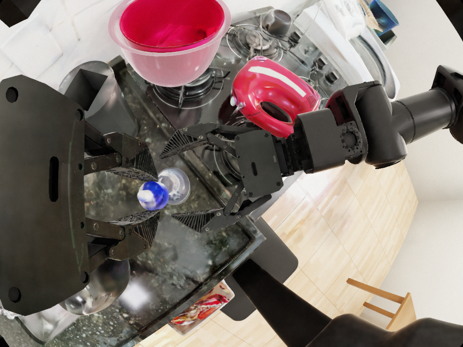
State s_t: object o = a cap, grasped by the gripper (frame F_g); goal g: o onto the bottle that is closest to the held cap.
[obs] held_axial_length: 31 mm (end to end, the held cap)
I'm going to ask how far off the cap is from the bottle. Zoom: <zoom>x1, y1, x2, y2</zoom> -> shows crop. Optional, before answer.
<zoom>110, 150, 210, 250</zoom>
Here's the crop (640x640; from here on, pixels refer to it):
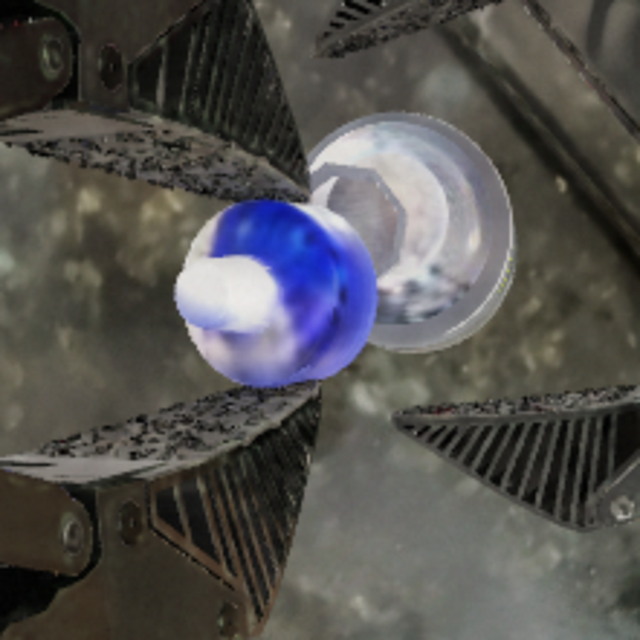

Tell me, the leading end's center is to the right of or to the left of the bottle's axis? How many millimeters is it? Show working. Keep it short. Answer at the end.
Leading end at (299, 292), bottle at (342, 227)
Gap along the axis ≈ 21.3 mm
Pushed straight on, it lands at (314, 293)
Its miss has a component of 26.7 px to the left
Scale that way ≈ 5.32 px/mm
Offset = 26.7 / 5.32 = 5.0 mm
Final answer: left, 5.0 mm

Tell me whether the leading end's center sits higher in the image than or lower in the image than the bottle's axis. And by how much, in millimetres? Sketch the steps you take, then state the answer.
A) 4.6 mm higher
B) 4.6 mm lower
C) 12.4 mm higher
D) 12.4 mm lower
Leading end at (299, 292), bottle at (342, 227)
Gap along the axis ≈ 21.3 mm
Pushed straight on, it lands at (314, 293)
Its miss has a component of 67.4 px toward the bottom of the picture
Scale that way ≈ 5.45 px/mm
Offset = 67.4 / 5.45 = 12.4 mm
Final answer: D

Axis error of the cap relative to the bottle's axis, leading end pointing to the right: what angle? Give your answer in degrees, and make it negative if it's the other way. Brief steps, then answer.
Leading end at (299, 292)
30 mm back along its center line: (204, 294)
If it were straight, that would be at (274, 291)
The difference has a component of 72.9 px to the left
At about 6.64 px/mm, that's 72.9 / 6.64 = 11.0 mm
Its back end leans asin(11.0 / 30) = 22° that way, so its leading end points to the right
Final answer: 22
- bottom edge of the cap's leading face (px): (300, 382)
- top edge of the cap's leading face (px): (301, 202)
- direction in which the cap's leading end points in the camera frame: [0.12, 0.09, 0.99]
